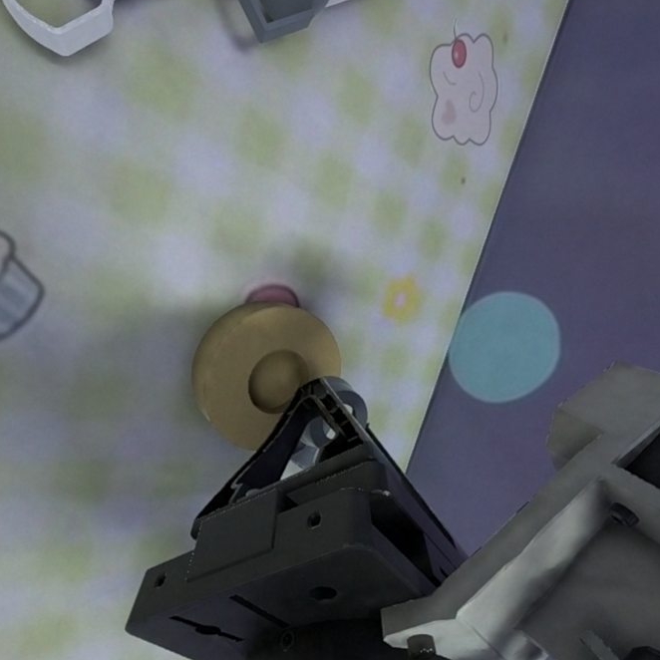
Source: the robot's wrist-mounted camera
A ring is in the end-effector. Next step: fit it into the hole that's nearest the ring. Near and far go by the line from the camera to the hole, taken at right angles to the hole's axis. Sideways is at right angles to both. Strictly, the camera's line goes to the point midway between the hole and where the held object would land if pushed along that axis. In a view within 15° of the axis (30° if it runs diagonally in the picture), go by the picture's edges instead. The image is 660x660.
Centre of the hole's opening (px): (280, 382)
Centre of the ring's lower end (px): (324, 411)
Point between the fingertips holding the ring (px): (336, 410)
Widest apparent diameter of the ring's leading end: 74 px
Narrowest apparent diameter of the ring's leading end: 61 px
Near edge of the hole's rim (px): (254, 365)
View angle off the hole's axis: 33°
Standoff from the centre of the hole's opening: 36 mm
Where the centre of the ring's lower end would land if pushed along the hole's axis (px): (289, 387)

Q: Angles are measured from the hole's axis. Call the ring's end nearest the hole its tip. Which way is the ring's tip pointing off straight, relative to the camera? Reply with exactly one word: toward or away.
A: away

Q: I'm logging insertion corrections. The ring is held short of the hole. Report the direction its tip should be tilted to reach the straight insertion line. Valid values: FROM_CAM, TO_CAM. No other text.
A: TO_CAM

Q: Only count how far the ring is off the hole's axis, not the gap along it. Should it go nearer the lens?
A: Yes

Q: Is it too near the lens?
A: No
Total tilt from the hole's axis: 7°
